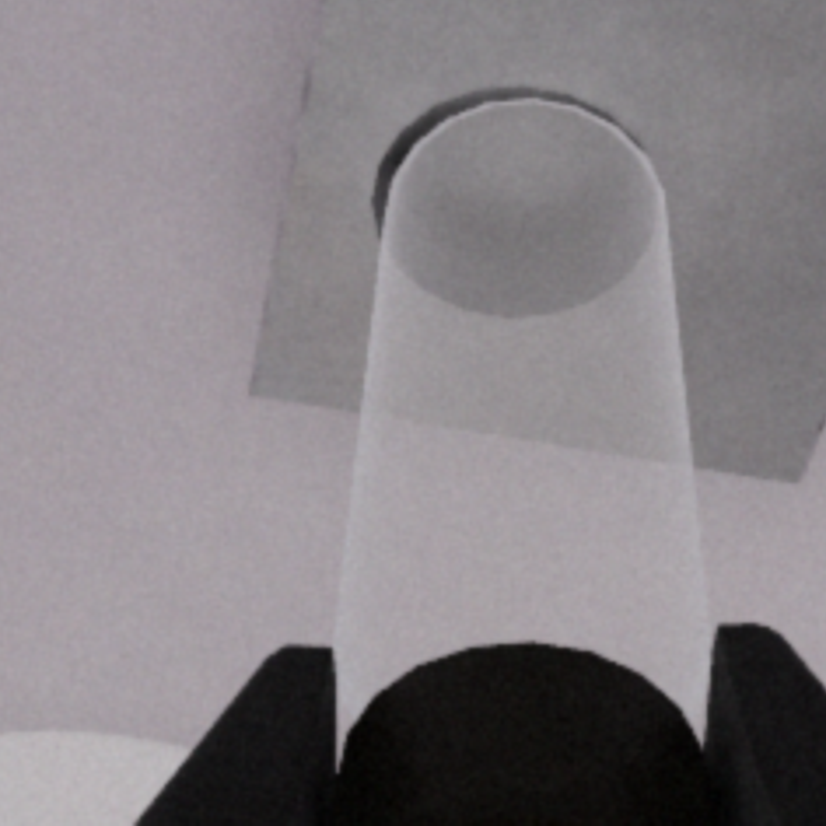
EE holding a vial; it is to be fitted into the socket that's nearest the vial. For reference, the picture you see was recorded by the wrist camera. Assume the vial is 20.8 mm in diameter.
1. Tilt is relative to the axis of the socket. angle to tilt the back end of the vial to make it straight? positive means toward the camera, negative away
-6°
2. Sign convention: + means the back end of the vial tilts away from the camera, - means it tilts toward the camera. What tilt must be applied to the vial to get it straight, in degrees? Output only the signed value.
+6
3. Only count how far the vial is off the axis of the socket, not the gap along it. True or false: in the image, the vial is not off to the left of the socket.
True
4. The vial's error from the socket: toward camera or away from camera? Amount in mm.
Toward camera, 1 mm.
